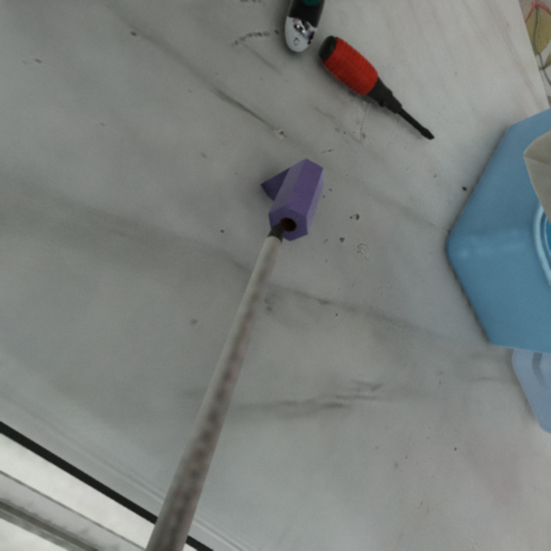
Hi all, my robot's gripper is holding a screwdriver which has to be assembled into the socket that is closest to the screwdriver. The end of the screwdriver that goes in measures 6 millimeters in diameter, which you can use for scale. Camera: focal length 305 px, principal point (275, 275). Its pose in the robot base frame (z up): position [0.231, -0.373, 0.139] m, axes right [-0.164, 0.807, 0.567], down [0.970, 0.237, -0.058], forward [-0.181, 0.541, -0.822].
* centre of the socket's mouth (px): (287, 224)
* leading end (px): (279, 224)
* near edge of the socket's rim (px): (290, 218)
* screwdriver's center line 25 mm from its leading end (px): (264, 267)
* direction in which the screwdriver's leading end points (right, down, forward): [0.21, -0.68, 0.70]
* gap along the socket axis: 4.5 mm
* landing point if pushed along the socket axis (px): (282, 216)
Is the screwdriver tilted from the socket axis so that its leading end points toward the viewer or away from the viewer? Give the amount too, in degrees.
6 degrees away
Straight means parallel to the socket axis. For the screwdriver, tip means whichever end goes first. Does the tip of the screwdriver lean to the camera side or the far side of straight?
It leans to the far side, by 6°.
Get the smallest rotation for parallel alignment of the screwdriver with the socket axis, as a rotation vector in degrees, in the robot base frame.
[2, 6, 1]
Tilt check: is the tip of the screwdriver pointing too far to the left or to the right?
left
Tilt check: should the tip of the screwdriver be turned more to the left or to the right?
right
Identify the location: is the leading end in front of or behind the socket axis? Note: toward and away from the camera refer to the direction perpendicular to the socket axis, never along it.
in front
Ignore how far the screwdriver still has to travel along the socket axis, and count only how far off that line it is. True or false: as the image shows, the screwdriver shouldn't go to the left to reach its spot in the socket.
True
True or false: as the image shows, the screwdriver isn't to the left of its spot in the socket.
False
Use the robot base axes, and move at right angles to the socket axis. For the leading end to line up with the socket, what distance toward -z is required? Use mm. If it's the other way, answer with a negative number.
0.9
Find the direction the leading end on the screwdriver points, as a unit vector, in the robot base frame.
[-0.82, 0.39, -0.42]
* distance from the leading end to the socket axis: 4.2 mm
